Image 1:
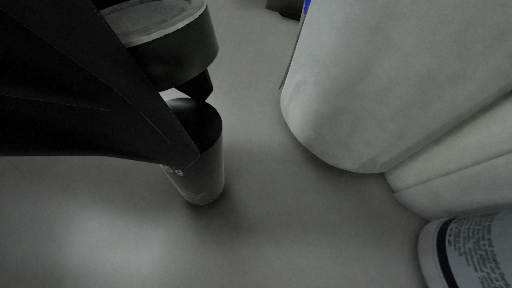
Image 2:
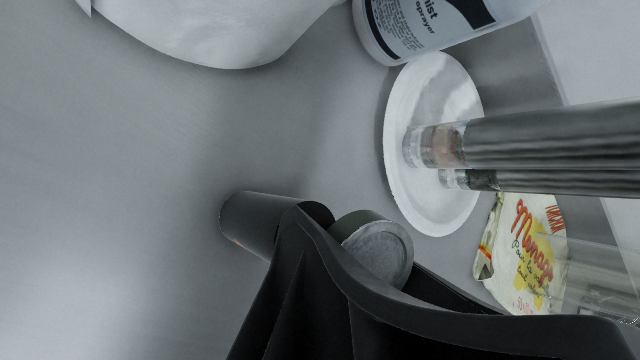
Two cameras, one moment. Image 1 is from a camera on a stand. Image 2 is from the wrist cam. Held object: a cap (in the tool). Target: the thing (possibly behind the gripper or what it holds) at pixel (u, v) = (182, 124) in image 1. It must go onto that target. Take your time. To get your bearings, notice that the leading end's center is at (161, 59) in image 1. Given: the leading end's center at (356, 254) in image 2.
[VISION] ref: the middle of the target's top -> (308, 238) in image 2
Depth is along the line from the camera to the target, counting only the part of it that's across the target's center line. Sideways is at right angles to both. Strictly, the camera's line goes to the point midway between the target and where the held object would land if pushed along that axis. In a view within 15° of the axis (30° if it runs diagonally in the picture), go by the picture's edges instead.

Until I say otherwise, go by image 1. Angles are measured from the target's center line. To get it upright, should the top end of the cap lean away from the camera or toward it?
toward

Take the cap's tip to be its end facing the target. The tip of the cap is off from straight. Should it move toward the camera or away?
away

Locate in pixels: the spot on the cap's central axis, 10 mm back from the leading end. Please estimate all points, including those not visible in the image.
(141, 25)

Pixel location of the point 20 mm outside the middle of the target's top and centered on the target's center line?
(172, 95)

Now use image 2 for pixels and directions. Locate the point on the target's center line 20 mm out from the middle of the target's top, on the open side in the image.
(332, 247)

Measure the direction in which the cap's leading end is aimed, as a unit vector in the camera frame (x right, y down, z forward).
[-0.44, -0.24, 0.86]

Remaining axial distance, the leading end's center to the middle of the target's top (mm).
36 mm

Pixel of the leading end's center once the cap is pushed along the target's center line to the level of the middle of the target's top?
(308, 238)

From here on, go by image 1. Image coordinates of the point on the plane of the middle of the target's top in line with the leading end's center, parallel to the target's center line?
(183, 124)

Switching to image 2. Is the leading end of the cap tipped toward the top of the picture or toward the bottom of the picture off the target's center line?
up

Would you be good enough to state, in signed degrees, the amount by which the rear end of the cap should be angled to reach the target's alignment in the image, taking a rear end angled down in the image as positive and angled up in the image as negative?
-15°
